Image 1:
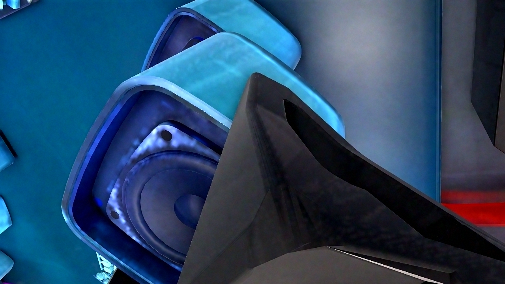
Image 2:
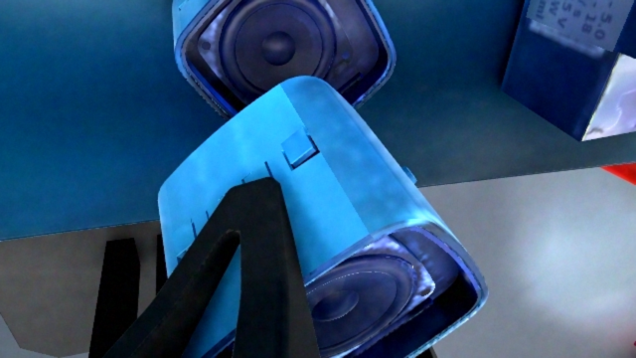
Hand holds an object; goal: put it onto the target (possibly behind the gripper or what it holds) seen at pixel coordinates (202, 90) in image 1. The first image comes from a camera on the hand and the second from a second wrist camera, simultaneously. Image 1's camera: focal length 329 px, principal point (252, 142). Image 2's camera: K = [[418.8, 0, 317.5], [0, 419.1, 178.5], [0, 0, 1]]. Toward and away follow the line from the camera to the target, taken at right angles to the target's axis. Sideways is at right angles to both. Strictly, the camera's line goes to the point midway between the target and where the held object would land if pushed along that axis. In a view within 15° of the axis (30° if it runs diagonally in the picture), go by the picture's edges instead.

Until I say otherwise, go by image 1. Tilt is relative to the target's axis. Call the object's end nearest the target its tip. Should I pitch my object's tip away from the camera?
No.

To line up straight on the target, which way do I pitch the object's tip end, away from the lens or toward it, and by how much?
Toward the lens, 7°

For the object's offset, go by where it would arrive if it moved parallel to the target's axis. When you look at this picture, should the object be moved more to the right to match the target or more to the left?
left
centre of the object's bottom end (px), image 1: (243, 131)
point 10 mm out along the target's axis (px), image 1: (194, 97)
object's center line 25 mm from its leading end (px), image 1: (227, 159)
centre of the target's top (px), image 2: (295, 60)
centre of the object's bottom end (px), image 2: (285, 184)
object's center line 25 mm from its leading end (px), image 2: (307, 232)
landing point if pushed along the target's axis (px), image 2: (268, 139)
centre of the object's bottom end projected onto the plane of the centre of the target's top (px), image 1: (264, 100)
